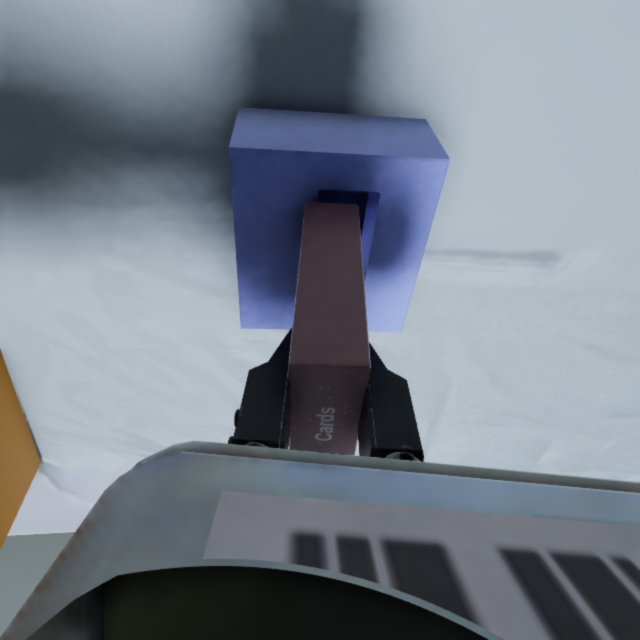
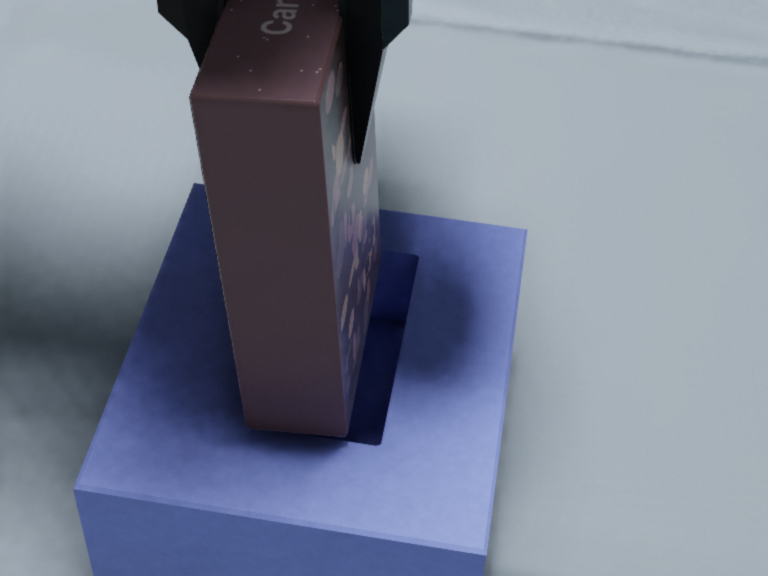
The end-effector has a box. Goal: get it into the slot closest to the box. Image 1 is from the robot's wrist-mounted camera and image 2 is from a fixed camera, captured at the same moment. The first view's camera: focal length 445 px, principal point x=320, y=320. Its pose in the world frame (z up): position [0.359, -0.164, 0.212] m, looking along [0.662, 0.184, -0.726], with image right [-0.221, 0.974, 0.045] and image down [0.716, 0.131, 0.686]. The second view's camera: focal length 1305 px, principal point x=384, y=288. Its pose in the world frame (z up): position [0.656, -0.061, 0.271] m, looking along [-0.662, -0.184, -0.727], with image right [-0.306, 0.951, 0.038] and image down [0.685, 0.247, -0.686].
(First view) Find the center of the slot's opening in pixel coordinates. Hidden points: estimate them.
x=342, y=250
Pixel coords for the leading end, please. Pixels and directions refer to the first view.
x=328, y=257
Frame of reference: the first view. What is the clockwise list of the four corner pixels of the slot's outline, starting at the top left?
x=318, y=189, x=380, y=192, x=361, y=300, x=309, y=299
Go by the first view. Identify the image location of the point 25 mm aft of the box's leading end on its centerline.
x=327, y=292
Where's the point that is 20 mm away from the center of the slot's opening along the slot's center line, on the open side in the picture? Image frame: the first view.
x=345, y=277
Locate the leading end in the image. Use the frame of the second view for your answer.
x=317, y=339
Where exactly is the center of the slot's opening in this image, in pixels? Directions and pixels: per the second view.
x=346, y=336
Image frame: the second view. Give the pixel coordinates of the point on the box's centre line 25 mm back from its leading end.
x=309, y=260
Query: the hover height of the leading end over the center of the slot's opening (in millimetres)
1.3 mm
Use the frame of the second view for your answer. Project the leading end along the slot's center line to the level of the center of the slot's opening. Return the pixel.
x=317, y=342
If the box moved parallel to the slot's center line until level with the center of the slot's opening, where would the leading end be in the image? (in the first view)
x=328, y=255
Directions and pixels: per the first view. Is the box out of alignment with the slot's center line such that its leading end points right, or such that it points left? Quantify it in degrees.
Right, 4 deg
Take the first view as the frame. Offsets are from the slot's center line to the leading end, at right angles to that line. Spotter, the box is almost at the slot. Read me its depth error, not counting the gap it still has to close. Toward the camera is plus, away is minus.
-1.9 mm
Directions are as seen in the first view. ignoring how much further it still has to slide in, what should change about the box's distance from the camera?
make it closer
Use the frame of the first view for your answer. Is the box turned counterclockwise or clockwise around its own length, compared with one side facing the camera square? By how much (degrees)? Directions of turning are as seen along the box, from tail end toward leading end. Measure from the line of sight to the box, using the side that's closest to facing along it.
Clockwise, 2 deg
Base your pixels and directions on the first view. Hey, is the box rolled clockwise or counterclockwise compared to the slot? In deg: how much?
Counterclockwise, 2 deg
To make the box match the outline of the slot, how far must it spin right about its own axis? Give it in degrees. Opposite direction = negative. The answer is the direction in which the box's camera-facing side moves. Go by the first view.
2
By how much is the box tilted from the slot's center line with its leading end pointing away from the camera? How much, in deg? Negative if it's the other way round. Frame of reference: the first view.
1
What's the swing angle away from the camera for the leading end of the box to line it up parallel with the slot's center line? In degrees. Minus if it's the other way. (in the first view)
-1
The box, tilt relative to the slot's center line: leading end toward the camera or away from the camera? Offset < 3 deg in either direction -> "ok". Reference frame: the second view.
ok
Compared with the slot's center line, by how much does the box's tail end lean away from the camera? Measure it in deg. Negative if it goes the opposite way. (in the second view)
1
